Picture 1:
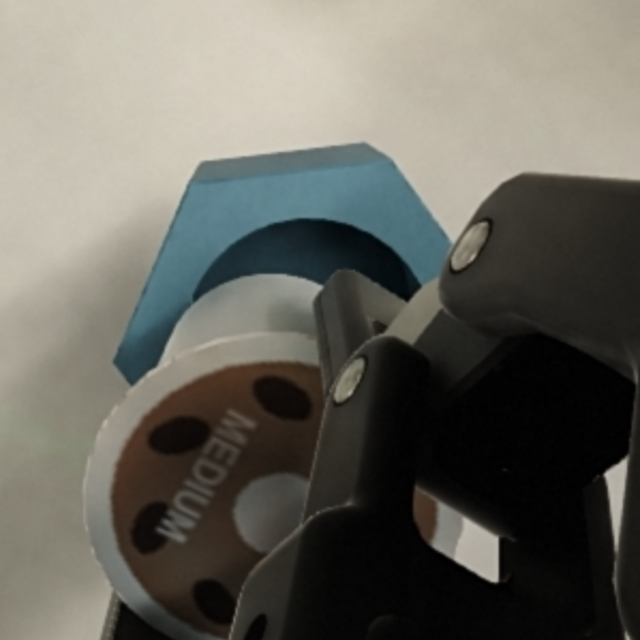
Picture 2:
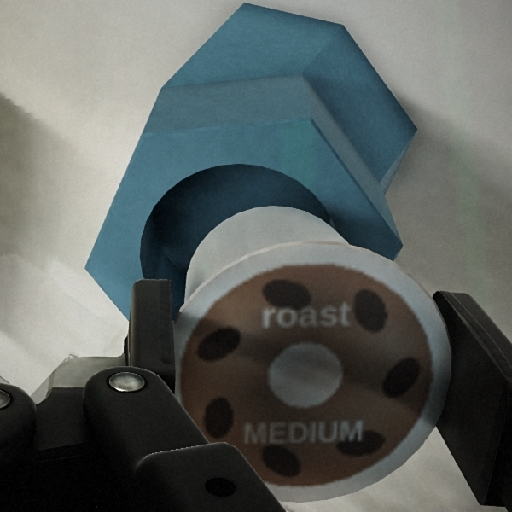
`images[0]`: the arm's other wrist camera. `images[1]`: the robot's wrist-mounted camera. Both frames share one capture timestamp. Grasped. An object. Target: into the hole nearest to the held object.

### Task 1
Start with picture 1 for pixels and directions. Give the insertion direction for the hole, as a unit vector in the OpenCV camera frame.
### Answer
[0.01, -0.16, 0.99]
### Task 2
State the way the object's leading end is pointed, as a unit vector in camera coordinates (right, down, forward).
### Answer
[0.01, -0.30, 0.95]
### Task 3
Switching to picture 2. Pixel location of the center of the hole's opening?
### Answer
(238, 258)
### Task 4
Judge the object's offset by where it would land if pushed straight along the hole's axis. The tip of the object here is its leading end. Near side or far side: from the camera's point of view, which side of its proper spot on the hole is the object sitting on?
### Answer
Far side
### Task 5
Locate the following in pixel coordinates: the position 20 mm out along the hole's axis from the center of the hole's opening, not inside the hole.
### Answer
(236, 299)
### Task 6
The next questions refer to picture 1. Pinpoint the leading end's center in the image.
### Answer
(270, 368)
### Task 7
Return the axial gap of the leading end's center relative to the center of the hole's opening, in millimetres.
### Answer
3.8 mm
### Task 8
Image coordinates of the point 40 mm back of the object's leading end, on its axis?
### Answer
(273, 493)
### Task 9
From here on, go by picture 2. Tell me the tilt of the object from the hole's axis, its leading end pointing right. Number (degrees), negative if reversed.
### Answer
-7
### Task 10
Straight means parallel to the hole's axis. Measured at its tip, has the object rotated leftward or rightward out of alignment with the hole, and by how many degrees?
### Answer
Leftward, 7°
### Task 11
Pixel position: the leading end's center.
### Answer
(268, 283)
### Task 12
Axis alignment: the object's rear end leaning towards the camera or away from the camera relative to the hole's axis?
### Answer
Towards
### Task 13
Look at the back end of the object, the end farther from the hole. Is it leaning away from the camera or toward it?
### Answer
Toward it
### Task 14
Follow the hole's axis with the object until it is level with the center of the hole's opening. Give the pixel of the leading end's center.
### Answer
(268, 275)
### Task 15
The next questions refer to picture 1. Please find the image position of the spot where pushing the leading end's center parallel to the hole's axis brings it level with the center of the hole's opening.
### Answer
(270, 362)
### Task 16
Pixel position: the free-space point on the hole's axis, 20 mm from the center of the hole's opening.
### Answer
(315, 374)
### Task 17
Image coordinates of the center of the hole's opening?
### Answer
(308, 341)
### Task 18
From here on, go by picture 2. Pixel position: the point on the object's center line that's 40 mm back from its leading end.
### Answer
(300, 369)
